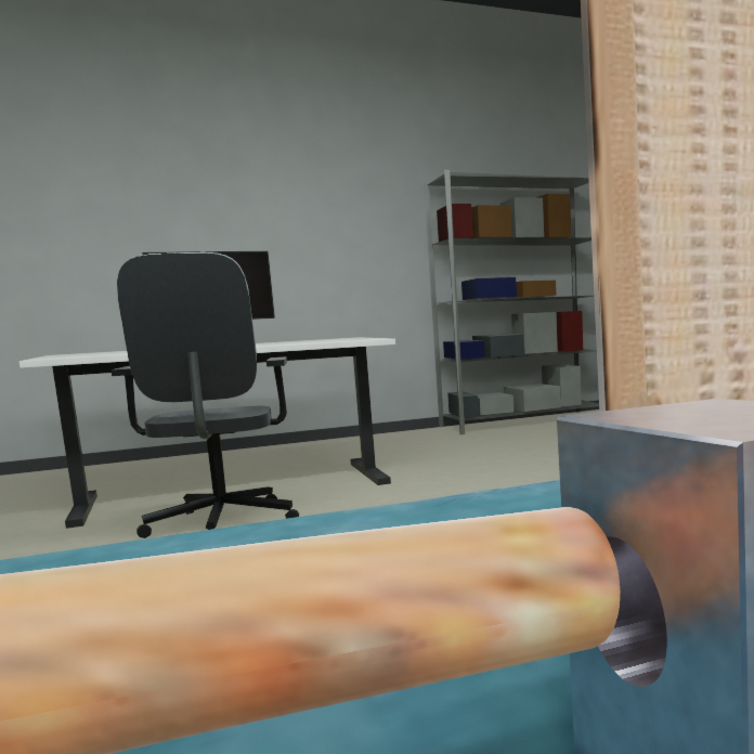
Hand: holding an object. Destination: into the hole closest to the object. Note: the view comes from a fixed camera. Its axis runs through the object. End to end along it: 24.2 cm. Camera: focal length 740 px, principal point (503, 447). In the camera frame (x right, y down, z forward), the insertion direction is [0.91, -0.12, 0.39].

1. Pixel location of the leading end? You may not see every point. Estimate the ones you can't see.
(581, 576)
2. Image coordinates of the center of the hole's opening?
(621, 611)
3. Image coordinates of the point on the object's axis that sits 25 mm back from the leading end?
(457, 597)
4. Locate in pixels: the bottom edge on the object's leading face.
(596, 648)
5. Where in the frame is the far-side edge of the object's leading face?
(548, 585)
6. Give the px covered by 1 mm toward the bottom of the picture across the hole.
5.6
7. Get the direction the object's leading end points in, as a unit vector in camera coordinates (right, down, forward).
[0.89, -0.06, 0.46]
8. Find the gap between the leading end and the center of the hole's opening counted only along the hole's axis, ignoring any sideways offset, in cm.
0.61
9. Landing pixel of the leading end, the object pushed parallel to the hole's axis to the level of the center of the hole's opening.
(610, 570)
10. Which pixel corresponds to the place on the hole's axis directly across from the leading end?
(592, 618)
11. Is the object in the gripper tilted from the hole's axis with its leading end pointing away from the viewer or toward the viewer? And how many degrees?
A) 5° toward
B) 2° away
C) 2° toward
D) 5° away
D
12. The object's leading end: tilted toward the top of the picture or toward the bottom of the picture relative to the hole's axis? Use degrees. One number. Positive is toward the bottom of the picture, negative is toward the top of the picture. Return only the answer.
2
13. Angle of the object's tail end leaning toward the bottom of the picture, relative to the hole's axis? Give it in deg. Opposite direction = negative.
-2
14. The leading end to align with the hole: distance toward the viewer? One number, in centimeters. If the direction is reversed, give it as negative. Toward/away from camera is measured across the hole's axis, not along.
0.05
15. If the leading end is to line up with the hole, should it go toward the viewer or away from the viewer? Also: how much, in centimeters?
0.05 cm toward
